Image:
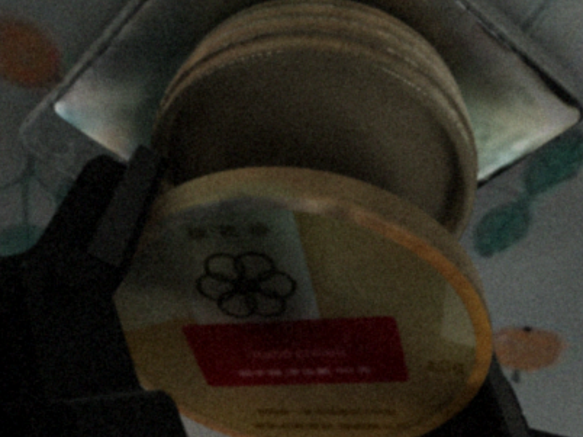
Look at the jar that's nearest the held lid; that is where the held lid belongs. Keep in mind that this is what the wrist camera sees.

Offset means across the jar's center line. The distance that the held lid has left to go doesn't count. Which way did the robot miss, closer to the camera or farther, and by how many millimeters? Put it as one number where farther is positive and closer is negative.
+12 mm
